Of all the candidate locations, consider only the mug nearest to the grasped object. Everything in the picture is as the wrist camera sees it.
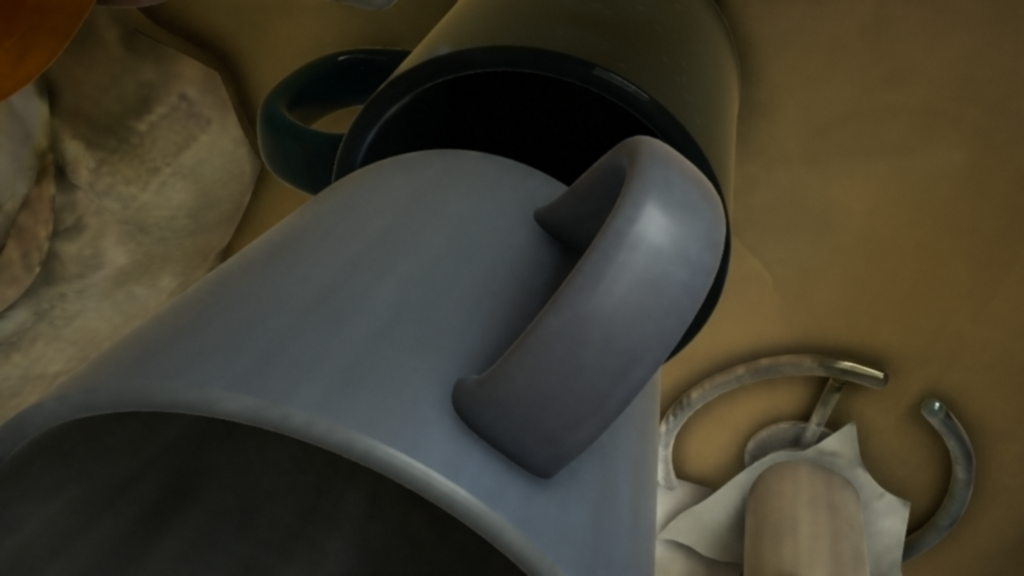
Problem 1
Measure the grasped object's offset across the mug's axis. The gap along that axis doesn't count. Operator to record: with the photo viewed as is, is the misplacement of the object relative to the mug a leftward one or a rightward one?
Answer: Leftward

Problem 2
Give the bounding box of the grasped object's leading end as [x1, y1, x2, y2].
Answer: [301, 146, 657, 460]

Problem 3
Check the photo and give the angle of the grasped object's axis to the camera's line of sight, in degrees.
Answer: 37 degrees

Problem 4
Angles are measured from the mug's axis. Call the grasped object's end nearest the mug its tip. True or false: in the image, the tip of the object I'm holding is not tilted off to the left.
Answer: True

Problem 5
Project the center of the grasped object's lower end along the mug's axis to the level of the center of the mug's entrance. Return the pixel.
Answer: [507, 239]

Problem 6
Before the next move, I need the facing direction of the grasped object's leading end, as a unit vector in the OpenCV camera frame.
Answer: [0.24, -0.50, 0.83]

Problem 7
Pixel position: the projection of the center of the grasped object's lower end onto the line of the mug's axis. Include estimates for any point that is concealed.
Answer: [486, 332]

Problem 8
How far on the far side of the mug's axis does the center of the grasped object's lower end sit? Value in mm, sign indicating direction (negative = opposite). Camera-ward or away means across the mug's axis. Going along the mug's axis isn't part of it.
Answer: -1

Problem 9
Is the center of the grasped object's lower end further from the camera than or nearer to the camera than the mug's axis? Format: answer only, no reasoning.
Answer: nearer

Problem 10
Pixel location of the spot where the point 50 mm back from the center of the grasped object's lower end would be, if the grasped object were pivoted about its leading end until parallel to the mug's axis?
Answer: [386, 514]

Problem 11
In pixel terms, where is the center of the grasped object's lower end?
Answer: [471, 321]

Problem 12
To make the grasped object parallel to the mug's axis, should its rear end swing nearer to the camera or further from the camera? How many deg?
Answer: further, 7 degrees

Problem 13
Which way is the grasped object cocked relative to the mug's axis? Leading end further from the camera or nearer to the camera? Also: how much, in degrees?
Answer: further, 7 degrees

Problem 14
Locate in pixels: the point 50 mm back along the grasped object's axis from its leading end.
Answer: [382, 489]

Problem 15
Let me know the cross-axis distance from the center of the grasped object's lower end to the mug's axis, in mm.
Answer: 4 mm
